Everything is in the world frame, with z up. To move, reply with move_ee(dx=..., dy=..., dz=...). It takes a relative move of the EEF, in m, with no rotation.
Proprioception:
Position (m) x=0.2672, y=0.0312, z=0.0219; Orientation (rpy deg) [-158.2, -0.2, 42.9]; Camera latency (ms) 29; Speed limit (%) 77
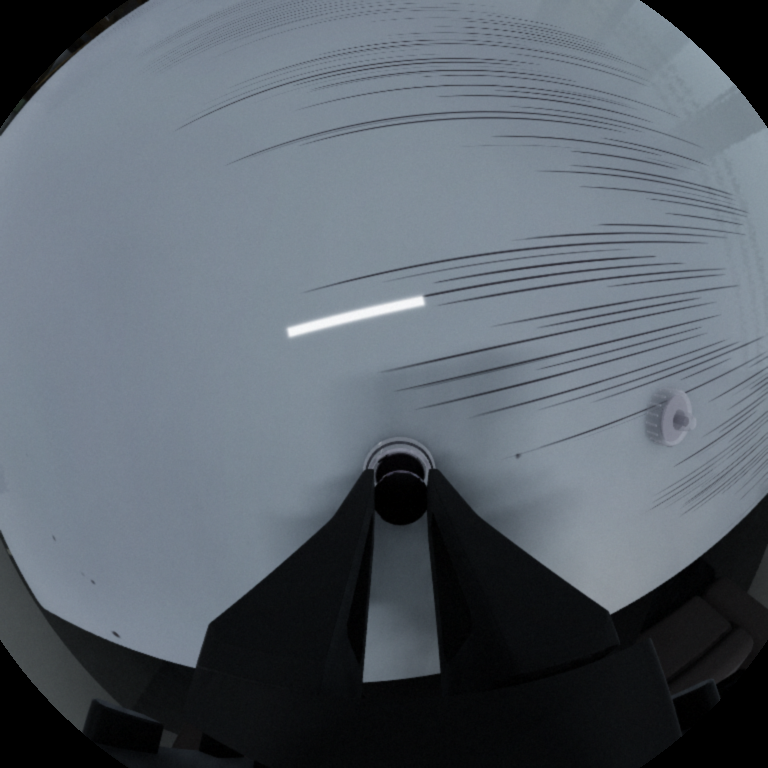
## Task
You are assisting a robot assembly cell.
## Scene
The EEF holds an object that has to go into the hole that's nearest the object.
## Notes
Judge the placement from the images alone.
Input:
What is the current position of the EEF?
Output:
x=0.2672, y=0.0312, z=0.0219
